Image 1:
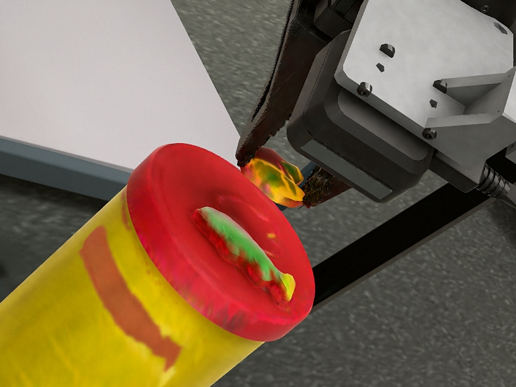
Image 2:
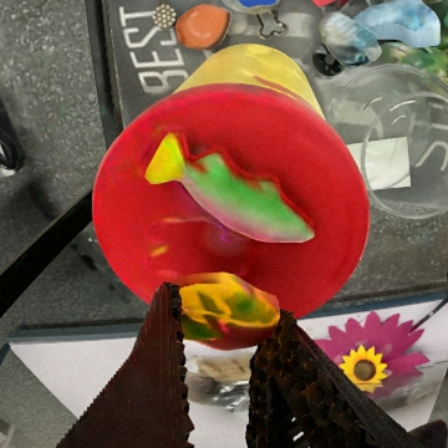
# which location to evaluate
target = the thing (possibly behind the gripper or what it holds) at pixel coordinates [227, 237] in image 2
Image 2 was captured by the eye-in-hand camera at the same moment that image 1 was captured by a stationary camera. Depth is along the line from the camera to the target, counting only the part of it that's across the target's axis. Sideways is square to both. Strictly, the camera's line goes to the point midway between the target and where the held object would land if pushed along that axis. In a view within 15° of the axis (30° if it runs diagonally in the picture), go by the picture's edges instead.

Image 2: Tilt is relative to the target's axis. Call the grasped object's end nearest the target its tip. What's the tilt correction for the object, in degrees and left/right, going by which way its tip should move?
4° right
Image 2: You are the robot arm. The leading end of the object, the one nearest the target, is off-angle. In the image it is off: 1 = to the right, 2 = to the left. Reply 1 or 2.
2
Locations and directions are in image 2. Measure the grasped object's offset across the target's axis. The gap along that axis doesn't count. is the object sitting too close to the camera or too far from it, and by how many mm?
too far from the camera, 8 mm
